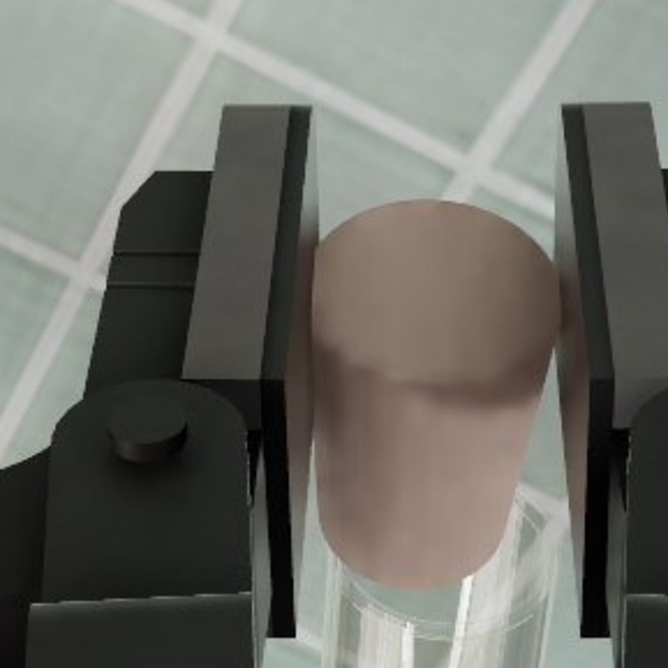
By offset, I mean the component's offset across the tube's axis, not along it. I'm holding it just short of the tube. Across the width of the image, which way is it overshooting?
To the left.
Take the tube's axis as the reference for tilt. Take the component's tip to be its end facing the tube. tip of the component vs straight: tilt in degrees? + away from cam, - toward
+7°
